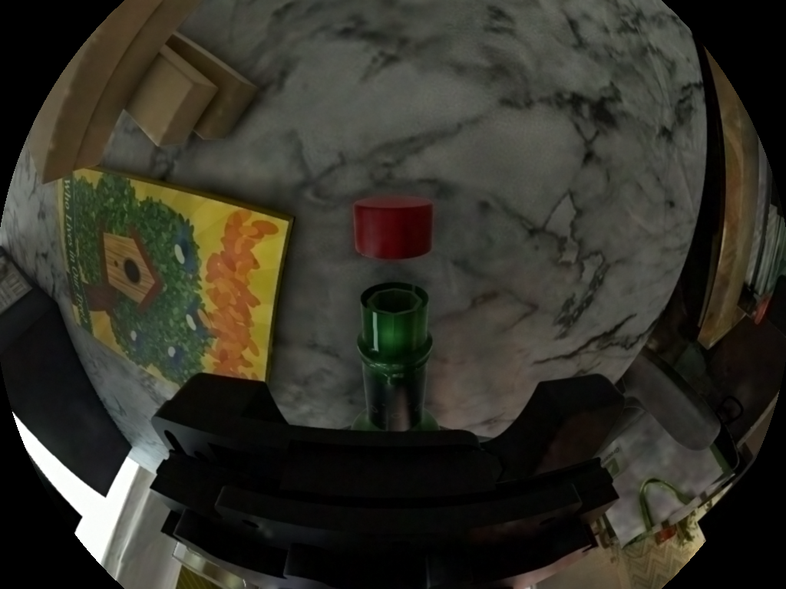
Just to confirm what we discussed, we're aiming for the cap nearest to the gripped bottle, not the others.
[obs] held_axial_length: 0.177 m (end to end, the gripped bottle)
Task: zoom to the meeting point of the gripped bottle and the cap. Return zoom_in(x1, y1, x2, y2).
zoom_in(310, 210, 570, 470)
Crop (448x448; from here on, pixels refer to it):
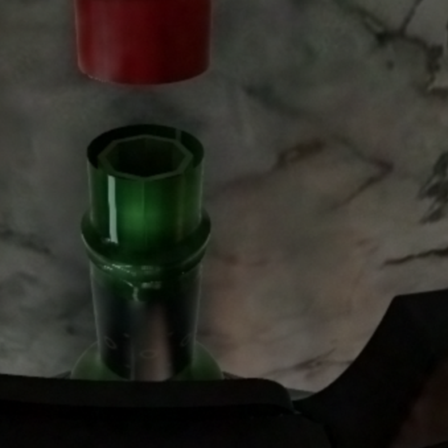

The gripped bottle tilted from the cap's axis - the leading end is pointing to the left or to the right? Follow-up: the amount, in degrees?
0 degrees

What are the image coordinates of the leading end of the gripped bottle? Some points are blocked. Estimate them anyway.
(145, 149)

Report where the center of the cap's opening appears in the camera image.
(144, 61)

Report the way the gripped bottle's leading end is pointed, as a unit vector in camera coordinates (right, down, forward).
[-0.01, -0.88, -0.47]

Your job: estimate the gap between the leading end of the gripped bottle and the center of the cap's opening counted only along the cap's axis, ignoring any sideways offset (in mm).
17

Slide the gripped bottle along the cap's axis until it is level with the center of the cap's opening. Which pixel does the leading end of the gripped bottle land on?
(144, 64)
